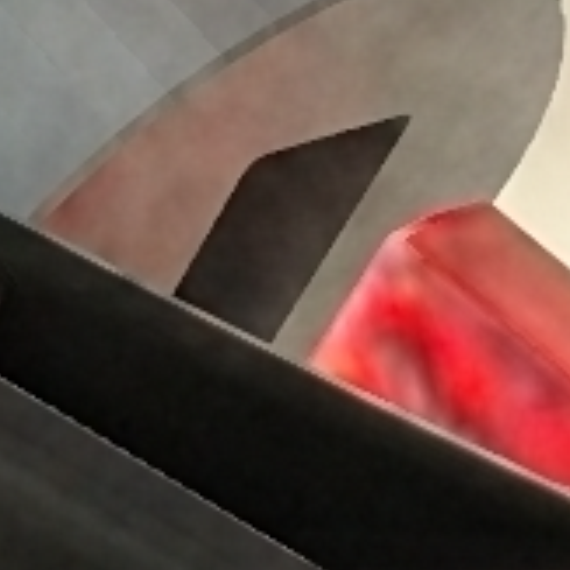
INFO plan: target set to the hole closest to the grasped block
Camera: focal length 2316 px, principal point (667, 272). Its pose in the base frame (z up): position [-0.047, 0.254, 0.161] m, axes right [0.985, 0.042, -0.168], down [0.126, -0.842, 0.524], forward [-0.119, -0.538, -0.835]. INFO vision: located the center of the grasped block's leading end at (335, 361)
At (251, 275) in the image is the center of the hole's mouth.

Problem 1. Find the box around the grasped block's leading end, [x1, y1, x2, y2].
[181, 189, 484, 540]
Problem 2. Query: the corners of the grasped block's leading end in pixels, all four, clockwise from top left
(384, 223), (484, 189), (293, 481), (181, 540)
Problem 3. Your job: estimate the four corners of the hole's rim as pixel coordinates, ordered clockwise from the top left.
(251, 157), (417, 109), (252, 373), (88, 438)
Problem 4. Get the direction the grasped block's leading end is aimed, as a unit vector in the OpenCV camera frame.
[-0.77, -0.61, 0.17]
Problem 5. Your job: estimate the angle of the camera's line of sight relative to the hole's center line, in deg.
69
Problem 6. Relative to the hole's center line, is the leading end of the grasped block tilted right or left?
Left
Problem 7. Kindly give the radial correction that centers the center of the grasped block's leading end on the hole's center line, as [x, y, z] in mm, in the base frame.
[-0.3, -2.1, -1.5]
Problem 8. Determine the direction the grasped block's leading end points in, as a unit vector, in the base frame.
[-0.86, 0.40, -0.33]
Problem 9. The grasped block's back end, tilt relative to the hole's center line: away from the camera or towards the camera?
Away
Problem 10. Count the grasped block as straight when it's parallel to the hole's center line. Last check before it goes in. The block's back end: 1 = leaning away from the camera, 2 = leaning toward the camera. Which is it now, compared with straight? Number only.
1
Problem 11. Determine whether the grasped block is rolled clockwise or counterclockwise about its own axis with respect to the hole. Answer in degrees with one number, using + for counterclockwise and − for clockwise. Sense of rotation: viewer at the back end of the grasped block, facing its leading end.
-12
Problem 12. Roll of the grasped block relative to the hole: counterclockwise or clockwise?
Clockwise
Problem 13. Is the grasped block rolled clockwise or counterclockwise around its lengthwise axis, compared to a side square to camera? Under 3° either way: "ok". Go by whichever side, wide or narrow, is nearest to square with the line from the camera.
Counterclockwise
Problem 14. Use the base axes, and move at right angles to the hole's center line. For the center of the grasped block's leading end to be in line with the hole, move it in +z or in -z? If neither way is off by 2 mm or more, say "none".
none
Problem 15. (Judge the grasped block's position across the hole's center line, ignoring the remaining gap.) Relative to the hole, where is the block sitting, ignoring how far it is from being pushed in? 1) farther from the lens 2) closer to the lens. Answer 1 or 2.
2
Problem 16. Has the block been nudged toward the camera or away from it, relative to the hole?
Toward it
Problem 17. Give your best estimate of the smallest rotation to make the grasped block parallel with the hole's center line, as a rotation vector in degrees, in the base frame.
[-2, -8, -4]
